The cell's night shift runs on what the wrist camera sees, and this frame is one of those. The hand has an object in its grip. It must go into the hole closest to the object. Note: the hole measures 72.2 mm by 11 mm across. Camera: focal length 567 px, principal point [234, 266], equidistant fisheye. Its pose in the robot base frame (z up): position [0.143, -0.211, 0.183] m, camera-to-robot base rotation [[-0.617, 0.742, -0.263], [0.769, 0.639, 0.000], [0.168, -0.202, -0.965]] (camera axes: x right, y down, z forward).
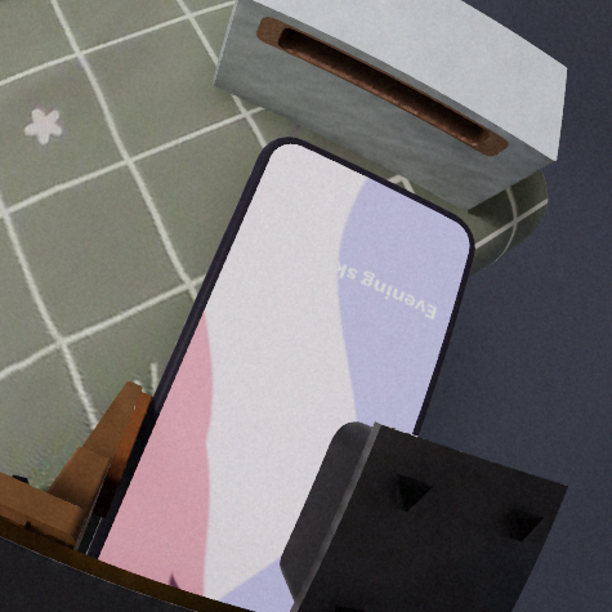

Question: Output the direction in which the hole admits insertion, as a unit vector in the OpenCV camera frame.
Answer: [0.38, -0.89, 0.25]

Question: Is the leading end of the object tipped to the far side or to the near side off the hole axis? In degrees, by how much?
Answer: 0 degrees

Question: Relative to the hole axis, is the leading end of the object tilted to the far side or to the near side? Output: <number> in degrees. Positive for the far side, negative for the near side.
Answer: 0

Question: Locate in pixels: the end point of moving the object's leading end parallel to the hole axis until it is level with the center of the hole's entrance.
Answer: [401, 109]

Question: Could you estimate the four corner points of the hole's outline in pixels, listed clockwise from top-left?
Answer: [284, 25], [493, 134], [475, 147], [275, 45]

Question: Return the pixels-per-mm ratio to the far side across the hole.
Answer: 1.9

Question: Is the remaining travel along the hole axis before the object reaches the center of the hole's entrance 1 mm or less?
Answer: No

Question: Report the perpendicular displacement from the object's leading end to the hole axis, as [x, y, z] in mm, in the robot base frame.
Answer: [2.3, -8.0, 6.6]

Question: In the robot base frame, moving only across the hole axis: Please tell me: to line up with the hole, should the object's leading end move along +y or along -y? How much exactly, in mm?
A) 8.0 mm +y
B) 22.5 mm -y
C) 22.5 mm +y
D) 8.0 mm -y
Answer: D

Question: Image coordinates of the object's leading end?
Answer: [378, 180]

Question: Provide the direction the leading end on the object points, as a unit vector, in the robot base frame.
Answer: [-0.96, -0.28, 0.00]

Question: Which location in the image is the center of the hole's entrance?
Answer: [387, 87]

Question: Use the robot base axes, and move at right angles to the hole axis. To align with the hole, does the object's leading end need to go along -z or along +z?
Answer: +z

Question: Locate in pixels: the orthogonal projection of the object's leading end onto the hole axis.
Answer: [362, 160]

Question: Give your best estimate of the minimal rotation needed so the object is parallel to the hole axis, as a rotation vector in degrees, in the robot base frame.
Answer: [0, 0, 0]

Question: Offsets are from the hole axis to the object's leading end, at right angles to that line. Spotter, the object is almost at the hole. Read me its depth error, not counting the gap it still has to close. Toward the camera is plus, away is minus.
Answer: -8.5 mm

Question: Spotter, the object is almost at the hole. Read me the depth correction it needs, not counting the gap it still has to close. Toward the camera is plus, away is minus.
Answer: +8.5 mm

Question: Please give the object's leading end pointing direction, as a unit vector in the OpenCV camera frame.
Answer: [0.38, -0.89, 0.25]

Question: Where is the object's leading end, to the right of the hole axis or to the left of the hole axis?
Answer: Right

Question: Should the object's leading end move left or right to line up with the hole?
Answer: Left

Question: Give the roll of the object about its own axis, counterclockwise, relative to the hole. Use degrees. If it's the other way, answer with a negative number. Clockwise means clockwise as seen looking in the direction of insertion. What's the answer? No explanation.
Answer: 1

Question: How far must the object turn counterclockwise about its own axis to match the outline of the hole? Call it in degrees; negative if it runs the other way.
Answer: -1

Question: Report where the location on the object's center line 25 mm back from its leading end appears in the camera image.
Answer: [352, 255]
